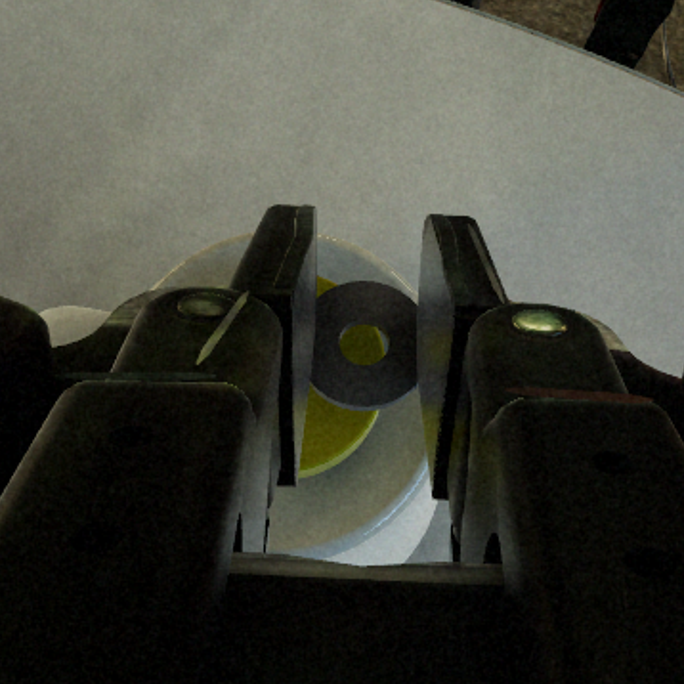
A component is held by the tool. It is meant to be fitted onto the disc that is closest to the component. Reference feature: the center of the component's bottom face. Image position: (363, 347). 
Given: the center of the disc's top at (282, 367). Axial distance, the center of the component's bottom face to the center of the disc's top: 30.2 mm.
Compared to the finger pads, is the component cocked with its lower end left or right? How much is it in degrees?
Hard to tell from this view: somewhere between 13° left and 19° right. I'd look again from closer, or from another side.
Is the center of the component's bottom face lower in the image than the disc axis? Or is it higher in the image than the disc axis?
lower
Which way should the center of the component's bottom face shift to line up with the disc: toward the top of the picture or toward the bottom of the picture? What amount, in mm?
4.0 mm up
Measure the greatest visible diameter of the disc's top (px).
210
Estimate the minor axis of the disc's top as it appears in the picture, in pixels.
202
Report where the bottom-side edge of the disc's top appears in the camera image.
(278, 473)
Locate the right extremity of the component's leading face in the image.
(430, 348)
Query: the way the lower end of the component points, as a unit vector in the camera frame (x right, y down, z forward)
[-0.07, 0.43, 0.90]
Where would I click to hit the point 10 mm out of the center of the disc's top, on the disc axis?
(279, 353)
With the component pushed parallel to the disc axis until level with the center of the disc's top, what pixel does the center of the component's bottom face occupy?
(358, 391)
